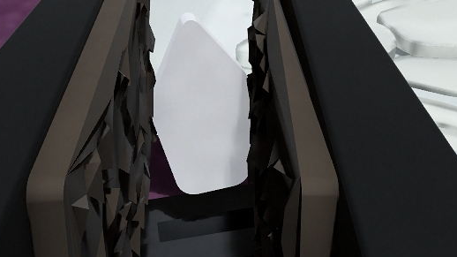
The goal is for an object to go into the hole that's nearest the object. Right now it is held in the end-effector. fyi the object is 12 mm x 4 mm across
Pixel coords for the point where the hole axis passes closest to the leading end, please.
(209, 185)

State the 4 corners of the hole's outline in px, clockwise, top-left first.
(157, 222), (265, 205), (274, 223), (159, 242)

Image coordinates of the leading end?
(212, 183)

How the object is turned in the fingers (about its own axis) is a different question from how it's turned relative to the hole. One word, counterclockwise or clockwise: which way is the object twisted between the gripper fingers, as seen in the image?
counterclockwise

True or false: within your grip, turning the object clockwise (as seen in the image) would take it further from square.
False

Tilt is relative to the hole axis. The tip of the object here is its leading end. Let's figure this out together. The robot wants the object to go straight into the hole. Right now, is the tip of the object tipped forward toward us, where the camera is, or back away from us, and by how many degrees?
Back away from us, 6.2 degrees.

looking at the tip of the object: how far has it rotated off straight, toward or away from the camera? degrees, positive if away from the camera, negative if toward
+6.2°

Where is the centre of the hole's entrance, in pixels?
(214, 223)

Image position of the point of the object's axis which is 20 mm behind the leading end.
(192, 27)

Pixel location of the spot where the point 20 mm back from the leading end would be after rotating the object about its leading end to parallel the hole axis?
(192, 23)
